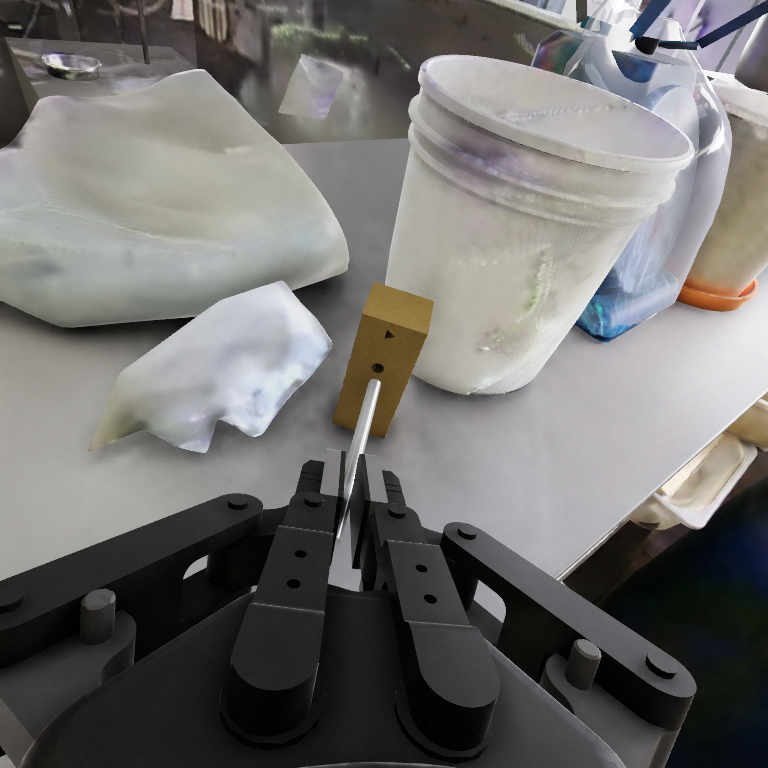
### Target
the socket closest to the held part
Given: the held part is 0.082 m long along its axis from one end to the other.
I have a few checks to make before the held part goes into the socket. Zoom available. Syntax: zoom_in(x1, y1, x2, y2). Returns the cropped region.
zoom_in(330, 340, 430, 440)
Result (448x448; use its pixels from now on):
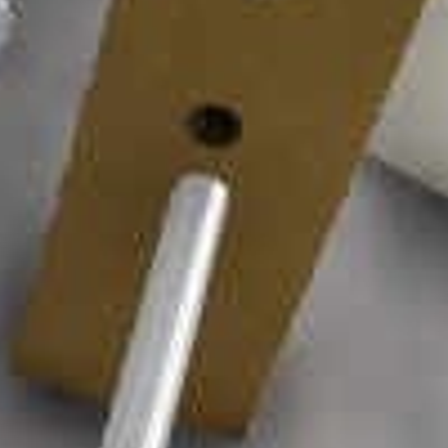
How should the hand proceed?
Move the held part 1 mm to the left and 5 mm further from the camera. Then slide it straight in.
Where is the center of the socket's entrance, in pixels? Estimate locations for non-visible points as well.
[213, 126]
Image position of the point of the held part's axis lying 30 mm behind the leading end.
[145, 402]
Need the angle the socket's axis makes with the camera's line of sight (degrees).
42 degrees
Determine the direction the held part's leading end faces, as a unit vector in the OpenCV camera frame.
[0.16, -0.65, 0.74]
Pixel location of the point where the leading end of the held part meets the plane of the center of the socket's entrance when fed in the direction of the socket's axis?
[227, 98]
